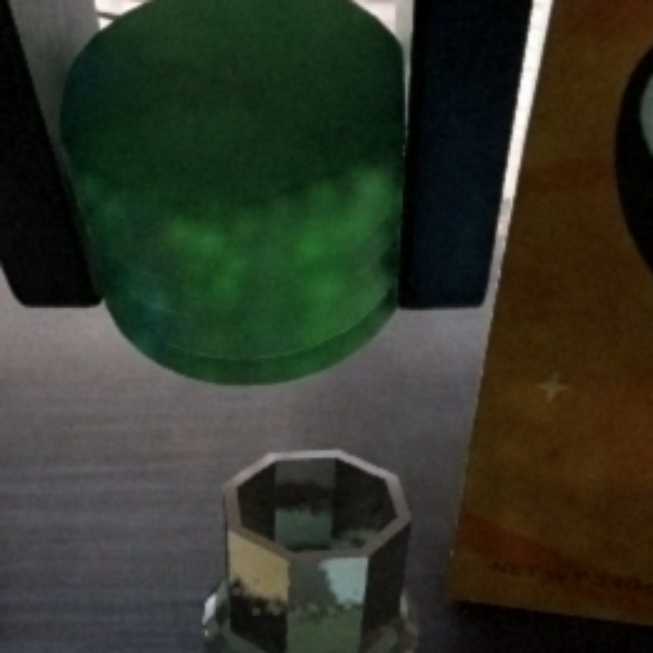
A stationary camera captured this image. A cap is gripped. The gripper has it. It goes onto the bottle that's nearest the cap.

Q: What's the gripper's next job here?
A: Tilt the cap's back end 5° right and 21° away from the camera, pivoting on its bottom. Move the cap 6.0 mm right and 3.6 mm away from the camera. Then slide it straight on.
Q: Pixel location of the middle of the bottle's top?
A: (315, 501)
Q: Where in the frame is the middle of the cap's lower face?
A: (258, 279)
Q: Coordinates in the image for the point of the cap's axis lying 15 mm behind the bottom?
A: (237, 121)
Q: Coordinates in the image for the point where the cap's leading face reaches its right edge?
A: (407, 273)
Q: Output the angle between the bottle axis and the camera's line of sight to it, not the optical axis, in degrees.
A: 54°
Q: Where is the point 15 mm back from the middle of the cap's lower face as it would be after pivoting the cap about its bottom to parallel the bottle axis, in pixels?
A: (257, 85)
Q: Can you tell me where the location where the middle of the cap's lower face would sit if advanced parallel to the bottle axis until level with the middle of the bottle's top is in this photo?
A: (258, 521)
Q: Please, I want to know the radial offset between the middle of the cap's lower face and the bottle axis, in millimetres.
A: 7.0 mm
